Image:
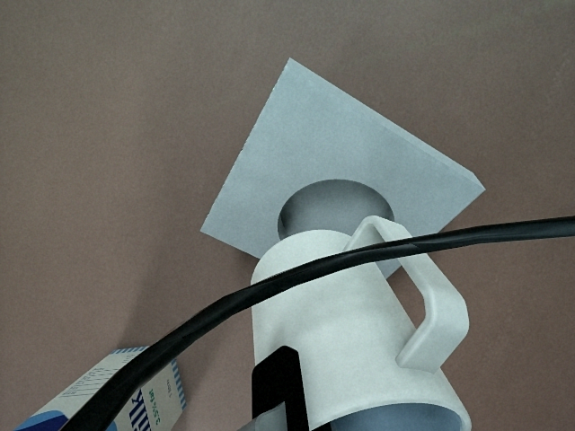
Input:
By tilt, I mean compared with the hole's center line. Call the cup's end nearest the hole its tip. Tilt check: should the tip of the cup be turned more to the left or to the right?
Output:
right
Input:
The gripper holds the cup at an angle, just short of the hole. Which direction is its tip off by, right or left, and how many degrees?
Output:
Left, 14 degrees
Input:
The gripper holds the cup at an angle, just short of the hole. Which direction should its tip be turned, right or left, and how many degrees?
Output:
Right, 14 degrees
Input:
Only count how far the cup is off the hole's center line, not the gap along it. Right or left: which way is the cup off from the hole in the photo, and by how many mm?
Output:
Left, 15.2 mm
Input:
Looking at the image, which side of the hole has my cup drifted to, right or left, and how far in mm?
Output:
Left, 15.2 mm
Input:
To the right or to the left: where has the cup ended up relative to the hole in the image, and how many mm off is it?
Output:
To the left, 15.2 mm
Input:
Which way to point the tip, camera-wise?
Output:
Toward the camera.
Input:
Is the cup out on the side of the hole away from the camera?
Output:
Yes
